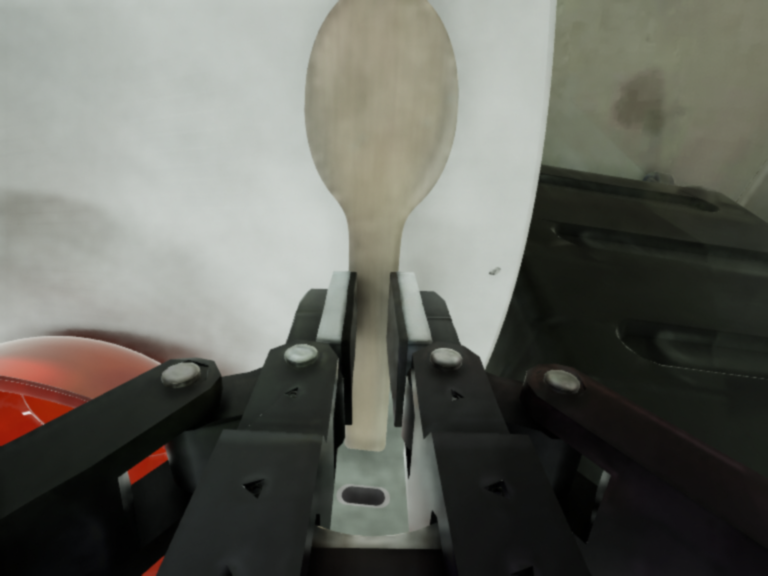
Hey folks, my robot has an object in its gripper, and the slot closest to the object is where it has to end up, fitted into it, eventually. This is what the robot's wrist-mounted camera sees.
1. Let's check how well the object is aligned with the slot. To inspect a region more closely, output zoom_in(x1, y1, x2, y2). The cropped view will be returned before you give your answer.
zoom_in(230, 320, 460, 550)
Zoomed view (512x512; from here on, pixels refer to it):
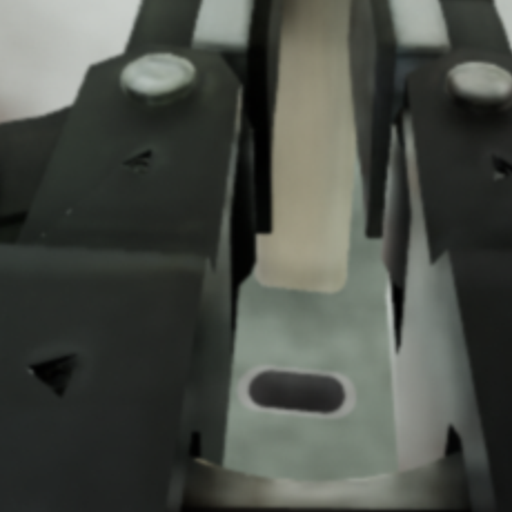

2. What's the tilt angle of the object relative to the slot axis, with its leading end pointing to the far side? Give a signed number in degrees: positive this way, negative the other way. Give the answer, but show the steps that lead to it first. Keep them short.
If it were straight, the object would be seen about 34° from end-on
It's seen about 40° from end-on
Its back end leans 40 - 34 = 6° to the far side, so its leading end points to the near side
So: -6

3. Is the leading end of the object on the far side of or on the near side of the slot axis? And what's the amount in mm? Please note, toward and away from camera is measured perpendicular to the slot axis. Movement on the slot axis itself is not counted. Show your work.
Leading end at (300, 281), slot at (296, 391)
Gap along the axis ≈ 14.0 mm
Pushed straight in, it lands at (299, 333)
Its miss has a component of 57.7 px to the far side
Scale that way ≈ 6.0 px/mm
Offset = 57.7 / 6.0 = 9.6 mm
So: far side, 9.6 mm
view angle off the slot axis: 29°
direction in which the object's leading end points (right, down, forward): [-0.05, 0.87, 0.50]
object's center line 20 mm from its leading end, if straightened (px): (301, 196)
